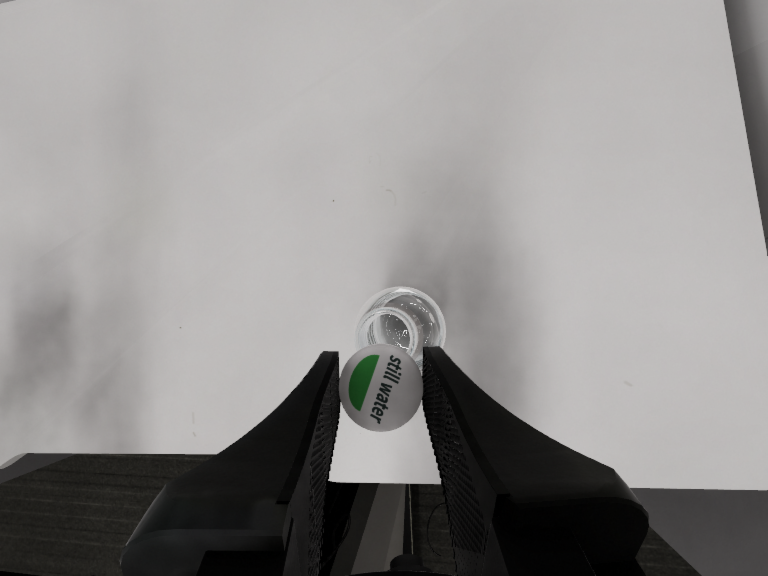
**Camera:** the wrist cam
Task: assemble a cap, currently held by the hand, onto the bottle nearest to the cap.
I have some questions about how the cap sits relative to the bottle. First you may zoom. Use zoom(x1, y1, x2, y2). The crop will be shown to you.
zoom(290, 280, 500, 490)
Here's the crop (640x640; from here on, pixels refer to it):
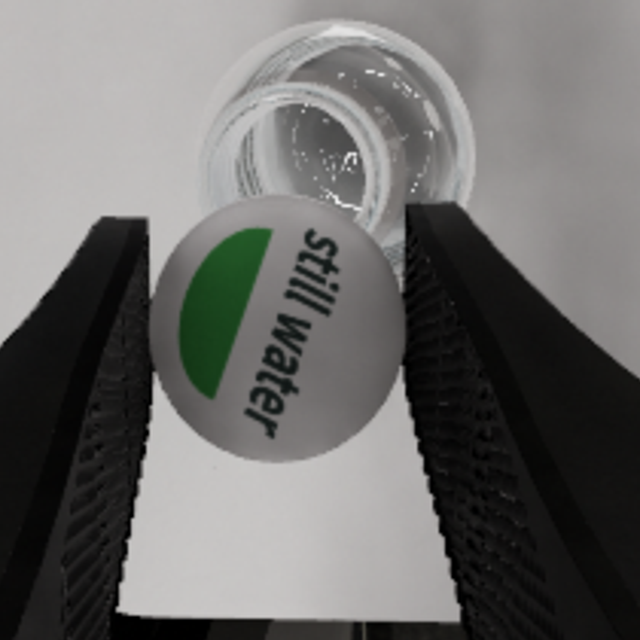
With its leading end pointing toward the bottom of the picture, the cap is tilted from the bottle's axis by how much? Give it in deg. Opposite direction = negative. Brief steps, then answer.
Leading end at (277, 315)
10 mm back along its center line: (277, 324)
If it were straight, that would be at (265, 332)
The difference has a component of 8.1 px toward the top of the picture
At about 8.54 px/mm, that's 8.1 / 8.54 = 0.9 mm
Its back end leans asin(0.9 / 10) = 5° that way, so its leading end points toward the bottom of the picture
Final answer: 5
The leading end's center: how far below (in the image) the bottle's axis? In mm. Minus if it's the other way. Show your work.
Leading end at (277, 315), bottle at (286, 179)
Gap along the axis ≈ 6.5 mm
Pushed straight on, it lands at (284, 305)
Its miss has a component of 125.7 px toward the bottom of the picture
Scale that way ≈ 7.39 px/mm
Offset = 125.7 / 7.39 = 17.0 mm
Final answer: 17.0
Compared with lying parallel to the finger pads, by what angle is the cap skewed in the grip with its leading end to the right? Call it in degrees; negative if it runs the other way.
0
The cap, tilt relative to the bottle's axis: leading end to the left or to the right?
left
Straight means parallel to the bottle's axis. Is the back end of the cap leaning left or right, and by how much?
Right, 8°
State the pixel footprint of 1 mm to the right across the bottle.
7.2
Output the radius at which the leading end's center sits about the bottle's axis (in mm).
17.0 mm
